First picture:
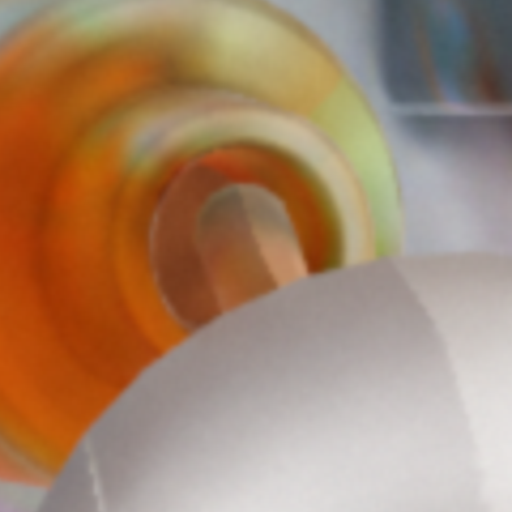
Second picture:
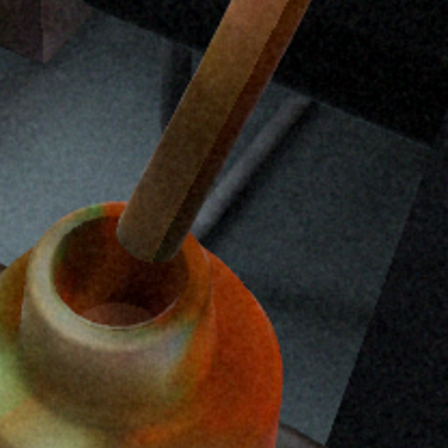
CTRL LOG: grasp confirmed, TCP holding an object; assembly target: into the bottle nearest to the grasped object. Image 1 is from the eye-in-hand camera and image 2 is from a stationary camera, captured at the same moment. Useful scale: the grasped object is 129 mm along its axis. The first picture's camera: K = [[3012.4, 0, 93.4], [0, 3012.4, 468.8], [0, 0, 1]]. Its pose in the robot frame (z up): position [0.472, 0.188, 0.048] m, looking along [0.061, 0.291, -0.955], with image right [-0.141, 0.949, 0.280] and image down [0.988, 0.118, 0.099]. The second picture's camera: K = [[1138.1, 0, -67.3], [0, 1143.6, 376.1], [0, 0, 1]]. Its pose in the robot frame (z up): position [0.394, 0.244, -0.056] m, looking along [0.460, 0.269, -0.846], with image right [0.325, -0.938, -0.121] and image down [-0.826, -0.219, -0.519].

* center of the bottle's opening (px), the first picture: [247, 247]
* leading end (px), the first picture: [241, 229]
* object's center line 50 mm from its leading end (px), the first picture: [327, 406]
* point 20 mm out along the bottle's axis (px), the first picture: [347, 256]
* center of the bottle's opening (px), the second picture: [118, 270]
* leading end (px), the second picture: [145, 243]
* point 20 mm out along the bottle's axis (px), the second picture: [121, 144]
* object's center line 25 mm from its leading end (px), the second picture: [227, 39]
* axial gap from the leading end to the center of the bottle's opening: 7.0 mm
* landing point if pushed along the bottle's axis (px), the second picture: [143, 283]
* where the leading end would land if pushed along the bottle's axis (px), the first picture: [209, 227]
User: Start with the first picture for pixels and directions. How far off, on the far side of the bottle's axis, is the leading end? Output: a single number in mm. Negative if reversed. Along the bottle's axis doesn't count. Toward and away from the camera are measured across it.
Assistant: -3.0
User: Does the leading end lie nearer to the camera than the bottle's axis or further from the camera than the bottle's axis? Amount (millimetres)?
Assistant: nearer, 3.0 mm
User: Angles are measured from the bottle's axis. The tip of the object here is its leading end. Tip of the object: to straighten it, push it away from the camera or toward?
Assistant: Toward
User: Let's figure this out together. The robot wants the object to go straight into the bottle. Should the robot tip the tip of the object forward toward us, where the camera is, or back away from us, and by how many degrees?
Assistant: Forward toward us, 13 degrees.
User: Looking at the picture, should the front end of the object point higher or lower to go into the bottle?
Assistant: lower
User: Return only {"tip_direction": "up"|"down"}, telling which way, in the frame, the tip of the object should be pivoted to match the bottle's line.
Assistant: {"tip_direction": "down"}
